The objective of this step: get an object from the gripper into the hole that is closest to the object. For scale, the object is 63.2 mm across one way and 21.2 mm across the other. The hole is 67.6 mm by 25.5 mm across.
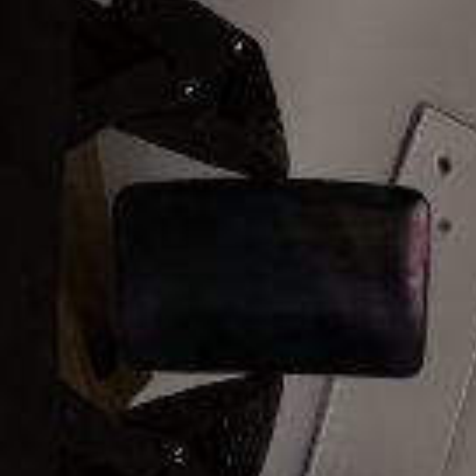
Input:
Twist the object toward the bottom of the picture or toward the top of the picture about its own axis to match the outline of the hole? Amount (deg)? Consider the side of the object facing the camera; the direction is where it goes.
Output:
0°

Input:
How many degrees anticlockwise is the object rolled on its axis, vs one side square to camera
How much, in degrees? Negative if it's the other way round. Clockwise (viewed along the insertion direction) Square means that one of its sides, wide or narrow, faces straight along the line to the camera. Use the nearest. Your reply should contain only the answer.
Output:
10

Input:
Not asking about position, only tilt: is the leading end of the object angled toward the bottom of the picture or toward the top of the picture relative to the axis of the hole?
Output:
up

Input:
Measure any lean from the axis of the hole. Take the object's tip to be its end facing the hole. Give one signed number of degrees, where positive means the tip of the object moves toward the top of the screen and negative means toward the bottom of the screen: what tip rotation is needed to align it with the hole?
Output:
-14

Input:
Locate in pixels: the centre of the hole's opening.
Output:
[84, 281]

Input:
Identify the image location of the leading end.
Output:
[117, 274]

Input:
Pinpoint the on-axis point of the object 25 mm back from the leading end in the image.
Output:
[186, 275]

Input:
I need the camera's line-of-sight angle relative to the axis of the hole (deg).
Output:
63

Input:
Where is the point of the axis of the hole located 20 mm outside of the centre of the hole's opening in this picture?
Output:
[134, 267]

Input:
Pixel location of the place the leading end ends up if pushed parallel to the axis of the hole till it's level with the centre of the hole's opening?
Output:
[84, 283]
